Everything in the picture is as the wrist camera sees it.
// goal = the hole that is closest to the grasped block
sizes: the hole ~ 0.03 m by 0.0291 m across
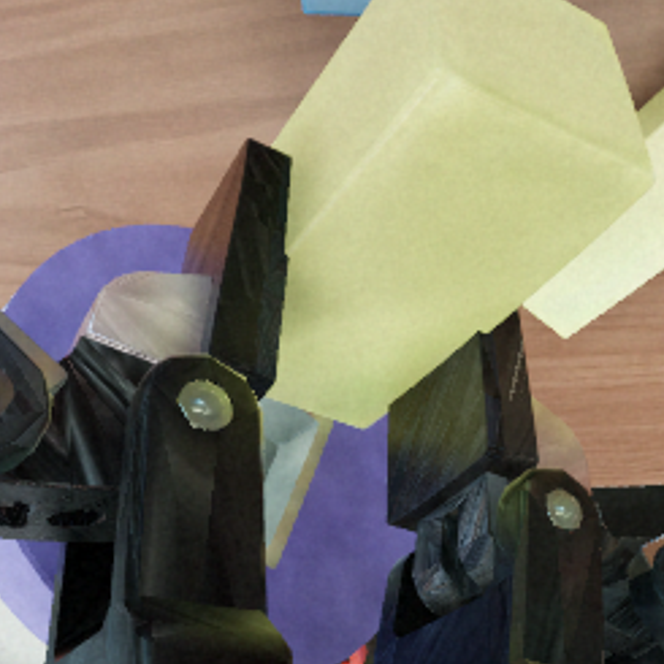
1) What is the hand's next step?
Tilt the grasped block's rear end 5° down in the image and 6° away from the camera, pivoting on its leading end. Turn it 16° clockwise, as seen from its rear end. Shift the grasped block 10 mm down in the image. Then guide it straight in.

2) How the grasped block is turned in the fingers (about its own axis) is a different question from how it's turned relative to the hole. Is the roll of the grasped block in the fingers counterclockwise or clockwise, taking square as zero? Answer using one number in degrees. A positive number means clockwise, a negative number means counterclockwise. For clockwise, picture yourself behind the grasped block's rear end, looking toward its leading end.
-1

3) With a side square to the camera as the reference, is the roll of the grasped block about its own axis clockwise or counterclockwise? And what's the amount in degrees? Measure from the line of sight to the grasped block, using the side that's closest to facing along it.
29° counterclockwise
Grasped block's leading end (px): [289, 322]
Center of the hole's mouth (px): [231, 437]
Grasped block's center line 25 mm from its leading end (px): [375, 230]
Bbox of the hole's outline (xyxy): [125, 330, 320, 550]
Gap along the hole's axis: 28 mm
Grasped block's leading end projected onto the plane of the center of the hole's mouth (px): [197, 392]
